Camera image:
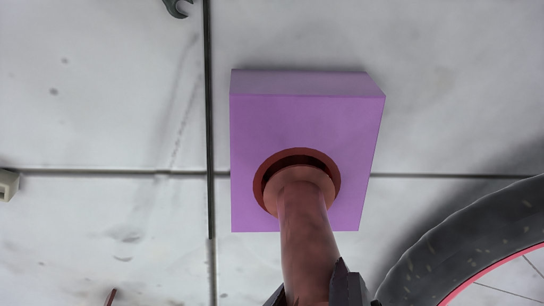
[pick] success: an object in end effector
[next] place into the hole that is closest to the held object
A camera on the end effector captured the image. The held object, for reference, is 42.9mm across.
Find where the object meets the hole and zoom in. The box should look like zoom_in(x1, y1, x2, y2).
zoom_in(150, 40, 400, 290)
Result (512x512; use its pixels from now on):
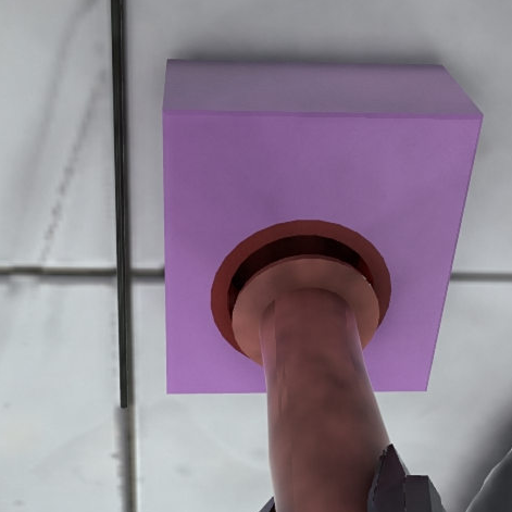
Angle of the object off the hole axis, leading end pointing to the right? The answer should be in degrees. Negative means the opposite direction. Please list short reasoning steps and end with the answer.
Leading end at [304, 313]
50 mm back along its center line: [327, 442]
If it were straight, that would be at [329, 438]
The difference has a component of 2.9 px to the left
At about 4.16 px/mm, that's 2.9 / 4.16 = 0.7 mm
Its tail end leans asin(0.7 / 50) = 1° that way, so its leading end points to the right
=> 1
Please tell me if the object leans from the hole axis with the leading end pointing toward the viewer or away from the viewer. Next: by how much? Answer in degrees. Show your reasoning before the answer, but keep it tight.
Leading end at [304, 313]
50 mm back along its center line: [327, 442]
If it were straight, that would be at [329, 438]
The difference has a component of 3.2 px away from the viewer
At about 2.98 px/mm, that's 3.2 / 2.98 = 1.1 mm
Its tail end leans asin(1.1 / 50) = 1° that way, so its leading end points toward the viewer
=> toward, 1°
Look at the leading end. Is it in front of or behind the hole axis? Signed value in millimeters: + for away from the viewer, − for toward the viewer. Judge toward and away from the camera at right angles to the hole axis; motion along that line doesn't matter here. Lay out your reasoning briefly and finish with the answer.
Leading end at [304, 313], hole at [301, 298]
Gap along the axis ≈ 3.2 mm
Pushed straight in, it lands at [303, 307]
Its miss has a component of 9.1 px away from the viewer
Scale that way ≈ 2.72 px/mm
Offset = 9.1 / 2.72 = 3.3 mm
=> 3.3
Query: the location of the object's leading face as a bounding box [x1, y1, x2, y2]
[233, 253, 375, 367]
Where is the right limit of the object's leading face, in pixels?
[376, 300]
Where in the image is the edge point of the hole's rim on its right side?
[374, 284]
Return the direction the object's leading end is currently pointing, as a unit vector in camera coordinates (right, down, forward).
[-0.05, -0.53, 0.85]
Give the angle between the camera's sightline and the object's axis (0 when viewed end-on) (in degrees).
39°
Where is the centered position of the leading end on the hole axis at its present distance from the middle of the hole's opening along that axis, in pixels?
[302, 304]
